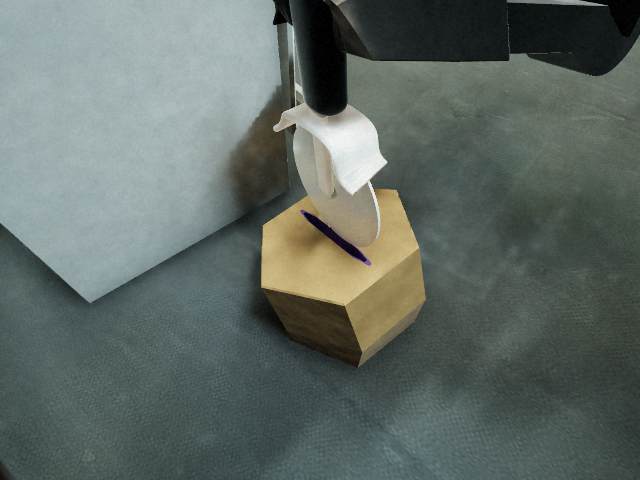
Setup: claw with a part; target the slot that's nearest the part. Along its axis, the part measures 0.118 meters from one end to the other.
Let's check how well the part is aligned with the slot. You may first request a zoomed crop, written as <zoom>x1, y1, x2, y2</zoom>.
<zoom>160, 0, 550, 390</zoom>
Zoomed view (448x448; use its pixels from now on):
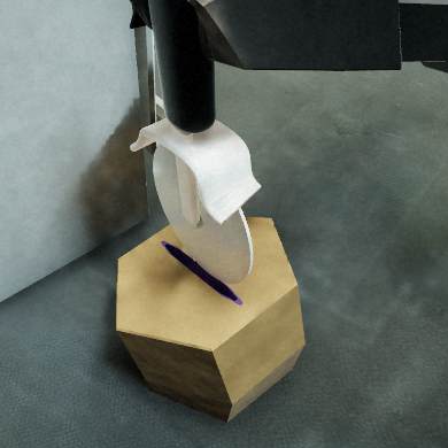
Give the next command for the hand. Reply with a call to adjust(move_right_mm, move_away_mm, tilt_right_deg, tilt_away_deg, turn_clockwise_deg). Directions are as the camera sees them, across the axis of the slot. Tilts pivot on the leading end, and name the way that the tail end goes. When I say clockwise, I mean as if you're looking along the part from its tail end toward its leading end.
adjust(-1.8, 1.4, -9, 7, 0)
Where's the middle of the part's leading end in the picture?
[203, 266]
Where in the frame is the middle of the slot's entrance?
[197, 269]
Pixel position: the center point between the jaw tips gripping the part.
[150, 11]
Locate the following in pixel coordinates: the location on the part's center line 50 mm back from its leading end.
[190, 116]
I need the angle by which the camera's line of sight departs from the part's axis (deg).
41 degrees
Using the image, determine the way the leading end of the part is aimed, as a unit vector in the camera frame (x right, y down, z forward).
[0.09, 0.64, 0.76]
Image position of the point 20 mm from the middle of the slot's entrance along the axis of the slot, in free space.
[180, 219]
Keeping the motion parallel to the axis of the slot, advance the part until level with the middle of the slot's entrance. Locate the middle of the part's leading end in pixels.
[204, 270]
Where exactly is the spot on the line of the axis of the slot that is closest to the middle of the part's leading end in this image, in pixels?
[196, 265]
